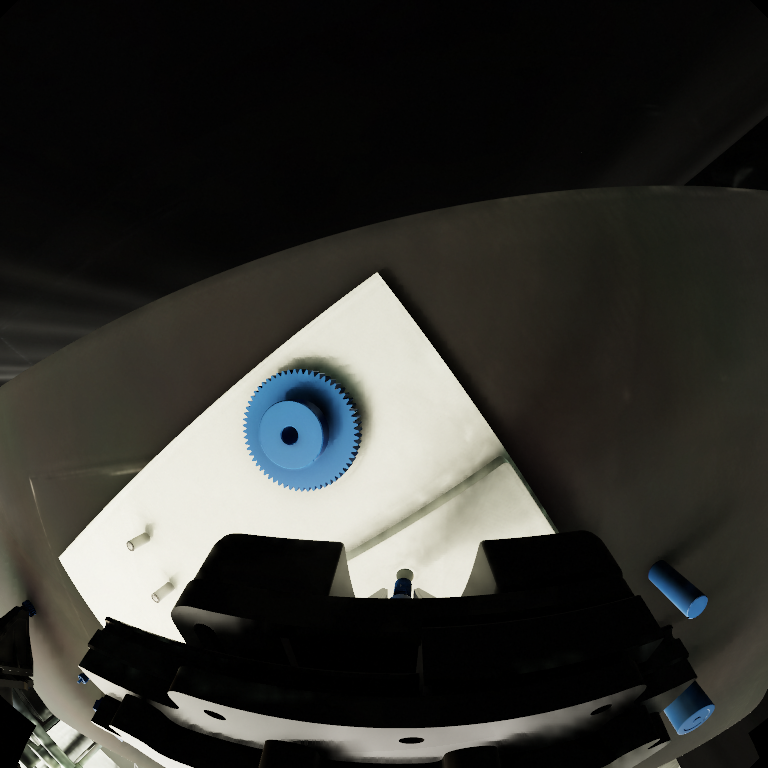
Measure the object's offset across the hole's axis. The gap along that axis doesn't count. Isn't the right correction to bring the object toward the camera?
No

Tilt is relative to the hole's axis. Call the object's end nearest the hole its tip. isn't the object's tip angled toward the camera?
no
